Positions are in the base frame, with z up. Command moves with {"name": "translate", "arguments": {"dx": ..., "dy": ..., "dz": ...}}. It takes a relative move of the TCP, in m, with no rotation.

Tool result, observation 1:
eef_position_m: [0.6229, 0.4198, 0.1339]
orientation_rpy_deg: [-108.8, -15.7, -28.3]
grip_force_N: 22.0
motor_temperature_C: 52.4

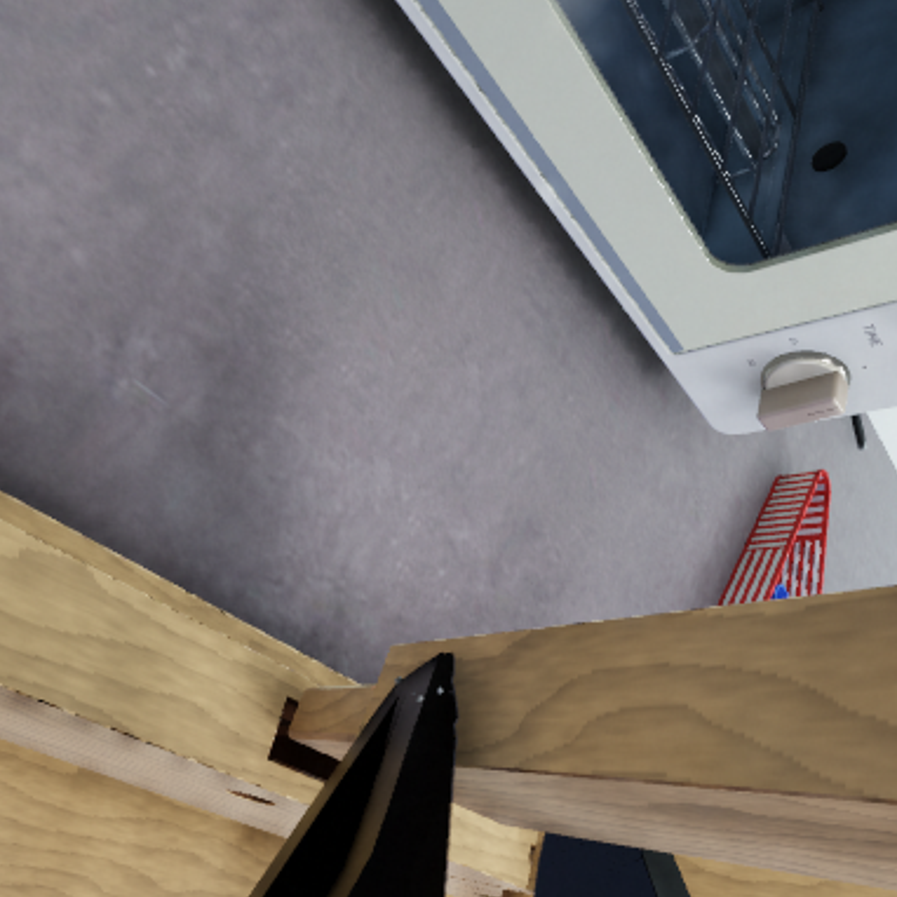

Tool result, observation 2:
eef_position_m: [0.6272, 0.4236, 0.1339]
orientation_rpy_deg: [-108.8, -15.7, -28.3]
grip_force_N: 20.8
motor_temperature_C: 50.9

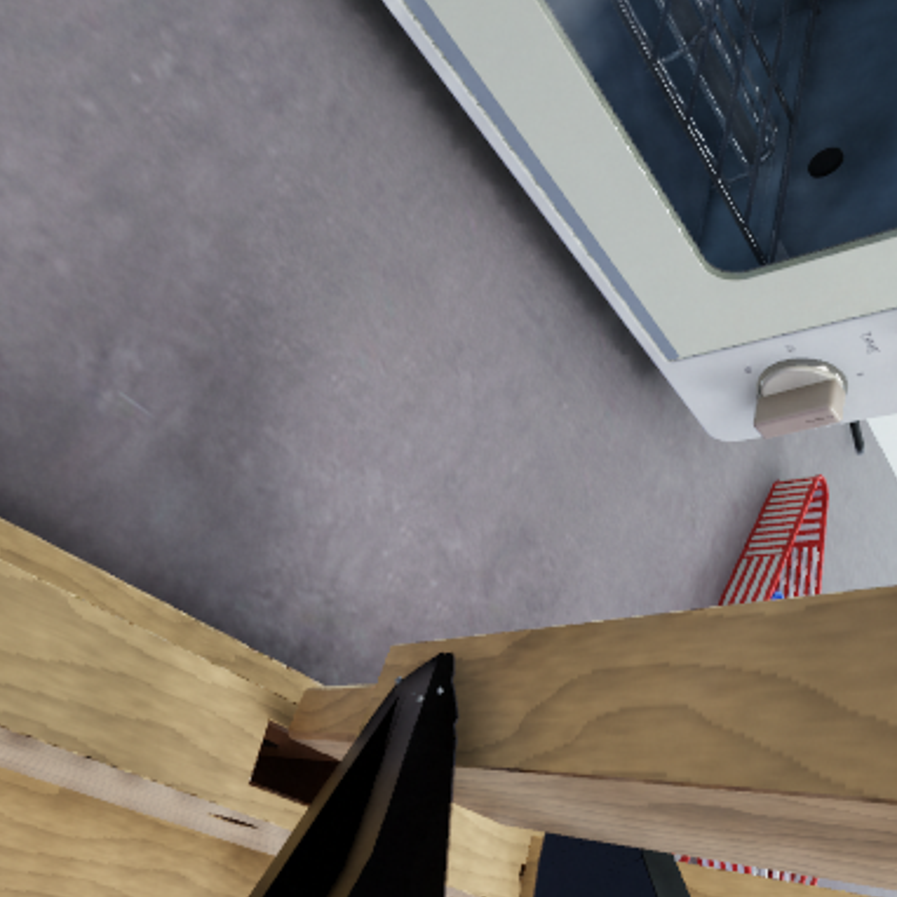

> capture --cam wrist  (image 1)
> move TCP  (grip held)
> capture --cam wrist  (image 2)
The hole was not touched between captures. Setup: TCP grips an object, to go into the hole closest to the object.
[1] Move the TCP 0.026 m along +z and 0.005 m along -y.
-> {"name": "translate", "arguments": {"dx": 0.0000, "dy": -0.0050, "dz": 0.0260}}

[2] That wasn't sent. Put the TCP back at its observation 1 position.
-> {"name": "translate", "arguments": {"dx": -0.0043, "dy": -0.0038, "dz": 0.0000}}
